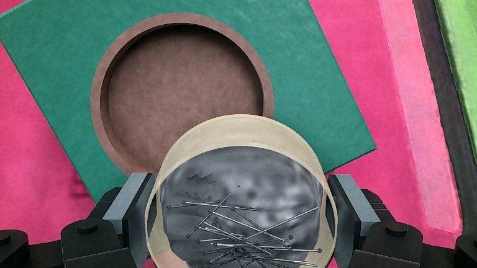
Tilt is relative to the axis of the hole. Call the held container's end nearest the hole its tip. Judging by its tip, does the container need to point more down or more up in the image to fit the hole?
down
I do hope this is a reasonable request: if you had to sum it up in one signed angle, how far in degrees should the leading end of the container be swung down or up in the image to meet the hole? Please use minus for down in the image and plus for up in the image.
-11°
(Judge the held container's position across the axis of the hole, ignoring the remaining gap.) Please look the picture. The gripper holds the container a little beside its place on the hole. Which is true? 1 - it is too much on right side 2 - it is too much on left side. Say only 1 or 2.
1
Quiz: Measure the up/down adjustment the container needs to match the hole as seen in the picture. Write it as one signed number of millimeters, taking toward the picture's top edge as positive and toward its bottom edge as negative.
+28.4 mm
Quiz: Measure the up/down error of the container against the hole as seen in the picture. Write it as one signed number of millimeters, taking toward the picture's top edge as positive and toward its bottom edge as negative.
-28.4 mm
